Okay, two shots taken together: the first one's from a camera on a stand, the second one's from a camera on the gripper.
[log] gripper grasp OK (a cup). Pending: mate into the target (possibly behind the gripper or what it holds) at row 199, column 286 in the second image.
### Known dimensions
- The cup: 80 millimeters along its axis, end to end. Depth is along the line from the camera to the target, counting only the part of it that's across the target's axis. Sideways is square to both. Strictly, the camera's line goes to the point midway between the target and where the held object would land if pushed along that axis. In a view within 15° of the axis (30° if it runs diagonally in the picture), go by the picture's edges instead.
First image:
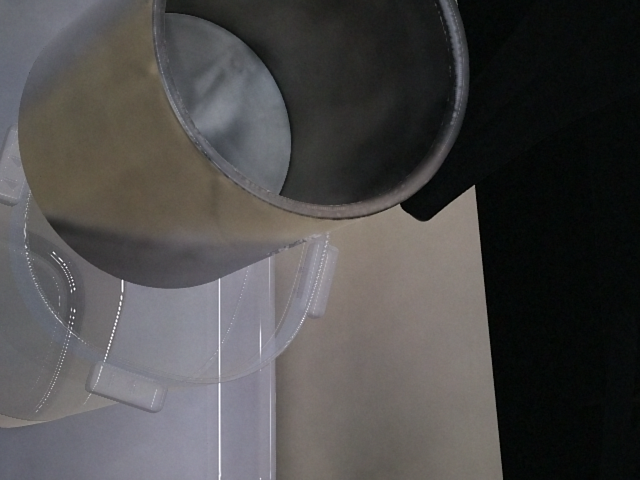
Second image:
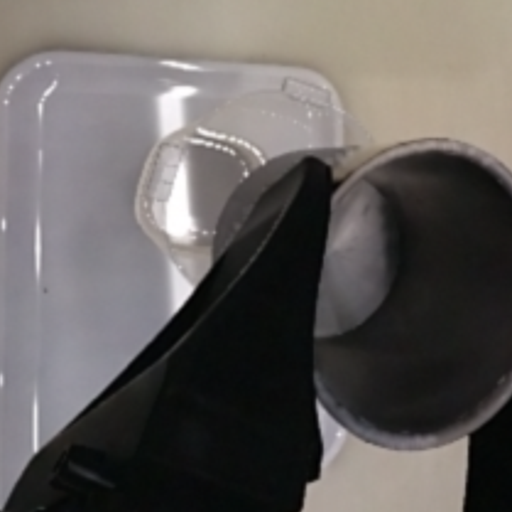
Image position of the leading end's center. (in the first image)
[160, 142]

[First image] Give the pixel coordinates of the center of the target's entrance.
[187, 220]

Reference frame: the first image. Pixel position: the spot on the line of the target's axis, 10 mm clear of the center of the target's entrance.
[204, 212]

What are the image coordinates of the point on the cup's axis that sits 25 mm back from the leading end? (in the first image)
[204, 115]

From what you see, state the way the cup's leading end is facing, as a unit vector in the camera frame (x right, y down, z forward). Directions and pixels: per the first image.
[-0.47, 0.19, 0.86]

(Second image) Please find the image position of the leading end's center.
[313, 247]

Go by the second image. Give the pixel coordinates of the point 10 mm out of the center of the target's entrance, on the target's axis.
[295, 200]

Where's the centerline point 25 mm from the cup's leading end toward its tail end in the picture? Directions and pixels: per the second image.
[342, 257]

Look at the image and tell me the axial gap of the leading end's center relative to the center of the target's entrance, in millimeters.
4

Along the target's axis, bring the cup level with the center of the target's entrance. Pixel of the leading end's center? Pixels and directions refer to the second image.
[309, 246]

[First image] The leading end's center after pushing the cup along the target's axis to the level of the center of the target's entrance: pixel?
[154, 146]

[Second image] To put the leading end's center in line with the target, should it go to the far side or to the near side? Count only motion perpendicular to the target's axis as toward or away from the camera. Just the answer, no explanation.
Near side

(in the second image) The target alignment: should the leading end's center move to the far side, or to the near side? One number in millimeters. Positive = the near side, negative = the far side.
13

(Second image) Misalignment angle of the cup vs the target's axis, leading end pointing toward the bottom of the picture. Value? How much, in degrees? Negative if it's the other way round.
-1

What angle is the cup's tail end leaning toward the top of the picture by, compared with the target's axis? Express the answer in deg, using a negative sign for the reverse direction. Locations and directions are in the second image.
-1

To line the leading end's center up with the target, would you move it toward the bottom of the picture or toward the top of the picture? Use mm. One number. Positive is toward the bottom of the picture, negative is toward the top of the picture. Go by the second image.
-14

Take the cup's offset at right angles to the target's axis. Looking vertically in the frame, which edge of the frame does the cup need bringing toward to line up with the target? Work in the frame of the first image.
The bottom edge

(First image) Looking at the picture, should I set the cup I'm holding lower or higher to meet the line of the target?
lower
